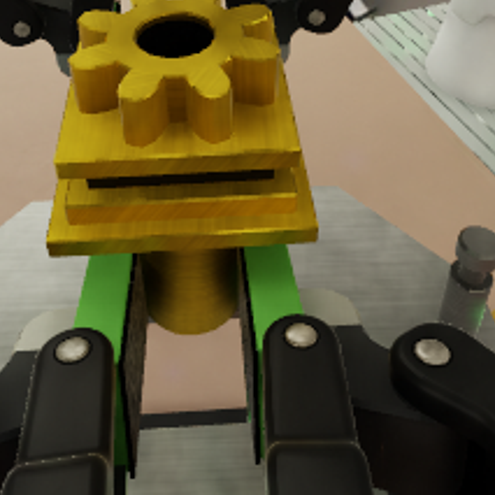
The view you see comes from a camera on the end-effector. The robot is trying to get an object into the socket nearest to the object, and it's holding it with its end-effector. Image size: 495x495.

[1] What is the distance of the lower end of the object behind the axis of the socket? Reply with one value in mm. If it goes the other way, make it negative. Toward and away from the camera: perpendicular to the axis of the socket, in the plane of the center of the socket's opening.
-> -6.6

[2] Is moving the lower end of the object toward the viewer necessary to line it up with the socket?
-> No

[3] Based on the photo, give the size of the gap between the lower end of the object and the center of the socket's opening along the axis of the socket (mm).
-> 34.1 mm

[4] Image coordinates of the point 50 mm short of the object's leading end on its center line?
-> (180, 118)

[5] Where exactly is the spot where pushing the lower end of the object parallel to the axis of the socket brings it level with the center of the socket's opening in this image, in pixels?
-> (198, 376)

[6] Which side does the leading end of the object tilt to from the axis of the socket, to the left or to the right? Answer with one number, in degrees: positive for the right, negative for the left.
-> 0

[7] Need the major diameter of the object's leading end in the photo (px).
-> 101 px

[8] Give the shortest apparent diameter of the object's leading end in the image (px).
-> 88 px

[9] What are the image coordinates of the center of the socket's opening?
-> (186, 352)

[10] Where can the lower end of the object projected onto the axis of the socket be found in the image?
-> (178, 265)

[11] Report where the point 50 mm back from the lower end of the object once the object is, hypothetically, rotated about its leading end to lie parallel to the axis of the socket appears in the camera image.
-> (179, 110)

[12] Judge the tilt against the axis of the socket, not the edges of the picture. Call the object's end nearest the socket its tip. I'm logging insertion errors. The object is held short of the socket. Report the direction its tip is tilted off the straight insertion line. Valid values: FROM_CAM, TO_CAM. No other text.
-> FROM_CAM

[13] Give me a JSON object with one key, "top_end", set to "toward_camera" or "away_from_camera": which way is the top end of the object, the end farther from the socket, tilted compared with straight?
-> {"top_end": "toward_camera"}
